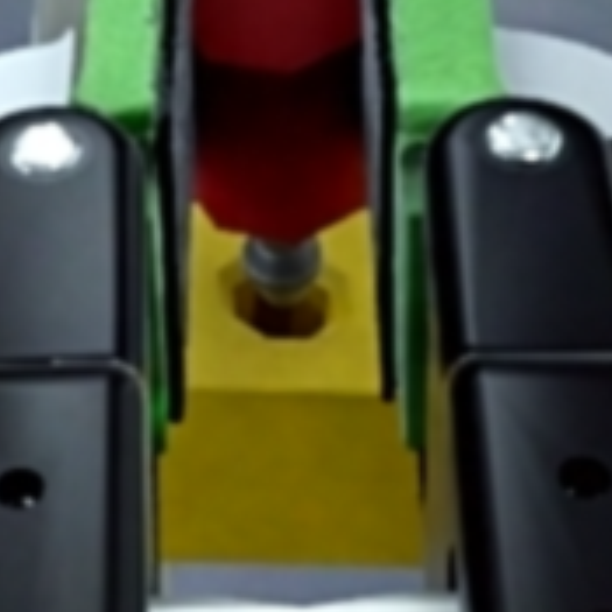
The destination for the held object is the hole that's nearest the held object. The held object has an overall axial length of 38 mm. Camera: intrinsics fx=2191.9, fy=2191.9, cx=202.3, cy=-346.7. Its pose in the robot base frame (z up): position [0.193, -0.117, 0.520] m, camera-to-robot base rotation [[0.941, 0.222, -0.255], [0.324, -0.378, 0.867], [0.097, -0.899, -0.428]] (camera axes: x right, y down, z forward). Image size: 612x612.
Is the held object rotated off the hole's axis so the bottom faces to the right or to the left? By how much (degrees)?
right, 6°
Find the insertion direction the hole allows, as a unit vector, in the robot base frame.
[0.00, 0.00, -1.00]
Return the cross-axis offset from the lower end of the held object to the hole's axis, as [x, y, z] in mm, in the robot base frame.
[-0.3, 2.1, 0.0]
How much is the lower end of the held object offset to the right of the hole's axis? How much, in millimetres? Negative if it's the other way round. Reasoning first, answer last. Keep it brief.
Bottom at [283, 290], hole at [284, 291]
Gap along the axis ≈ 2.0 mm
Pushed straight in, it lands at [281, 307]
Its miss has a component of 1.2 px to the left
Scale that way ≈ 11.18 px/mm
Offset = 1.2 / 11.18 = 0.1 mm
Answer: -0.1
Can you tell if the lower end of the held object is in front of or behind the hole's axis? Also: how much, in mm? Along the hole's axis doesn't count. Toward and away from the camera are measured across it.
in front, 2.1 mm
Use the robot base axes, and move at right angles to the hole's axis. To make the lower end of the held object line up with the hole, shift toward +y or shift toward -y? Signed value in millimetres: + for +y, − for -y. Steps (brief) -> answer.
Move to the right ≈ 0.1 mm, along [0.98, 0.20, 0.00]
Move away from the viewer ≈ 2.1 mm, along [-0.20, 0.98, 0.00]
y: 0.1 × 0.2 + 2.1 × 0.98 = 2.1 mm
Answer: 2.1
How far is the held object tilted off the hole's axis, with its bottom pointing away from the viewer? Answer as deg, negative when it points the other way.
13
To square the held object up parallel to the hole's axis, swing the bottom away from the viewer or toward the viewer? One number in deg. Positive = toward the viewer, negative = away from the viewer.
13
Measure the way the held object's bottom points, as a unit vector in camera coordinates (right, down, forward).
[0.05, 0.79, 0.61]
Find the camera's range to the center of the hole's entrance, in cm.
20.6 cm
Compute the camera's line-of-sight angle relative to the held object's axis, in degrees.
36°
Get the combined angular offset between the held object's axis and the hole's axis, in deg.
15°
